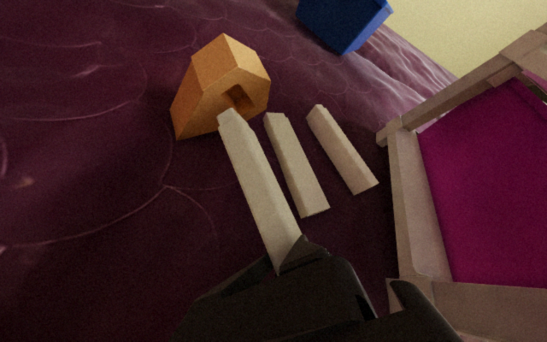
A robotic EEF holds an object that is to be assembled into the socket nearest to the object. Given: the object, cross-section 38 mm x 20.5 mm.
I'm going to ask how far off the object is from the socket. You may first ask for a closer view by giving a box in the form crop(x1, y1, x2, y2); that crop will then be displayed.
crop(90, 20, 360, 290)
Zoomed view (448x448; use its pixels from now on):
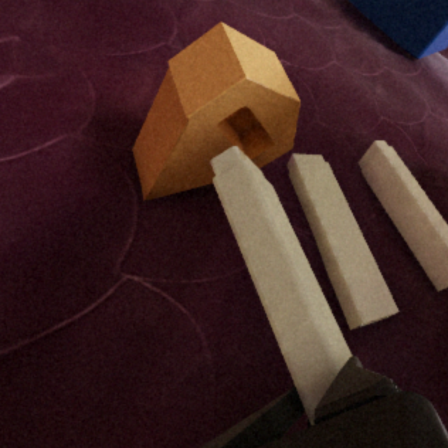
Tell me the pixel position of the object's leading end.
(238,167)
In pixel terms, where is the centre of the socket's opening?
(247,135)
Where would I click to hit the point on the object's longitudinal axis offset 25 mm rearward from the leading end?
(254,205)
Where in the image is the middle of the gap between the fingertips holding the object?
(338,377)
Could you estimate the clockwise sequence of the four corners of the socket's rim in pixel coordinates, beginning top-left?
(214,125), (246,104), (275,144), (248,160)
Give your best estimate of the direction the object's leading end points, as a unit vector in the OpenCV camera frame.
[-0.41, -0.87, 0.26]
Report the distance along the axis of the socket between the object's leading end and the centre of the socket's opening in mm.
29.8 mm
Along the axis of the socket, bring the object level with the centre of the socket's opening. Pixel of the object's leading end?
(223,128)
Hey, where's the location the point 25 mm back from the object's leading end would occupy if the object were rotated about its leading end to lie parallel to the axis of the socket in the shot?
(252,204)
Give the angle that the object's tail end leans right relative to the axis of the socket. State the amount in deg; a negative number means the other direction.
2
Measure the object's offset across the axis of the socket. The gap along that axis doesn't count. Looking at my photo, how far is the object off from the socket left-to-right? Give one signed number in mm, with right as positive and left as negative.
-12.2 mm
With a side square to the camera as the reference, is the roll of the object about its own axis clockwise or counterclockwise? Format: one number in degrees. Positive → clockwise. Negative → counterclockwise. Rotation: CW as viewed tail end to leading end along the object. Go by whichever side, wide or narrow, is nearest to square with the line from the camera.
-16
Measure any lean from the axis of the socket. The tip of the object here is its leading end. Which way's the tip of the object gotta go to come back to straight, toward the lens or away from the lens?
Away
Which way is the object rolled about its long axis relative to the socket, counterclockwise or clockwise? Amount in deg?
1 degree clockwise
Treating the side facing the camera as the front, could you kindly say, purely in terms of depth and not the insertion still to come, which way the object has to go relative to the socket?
Toward the back
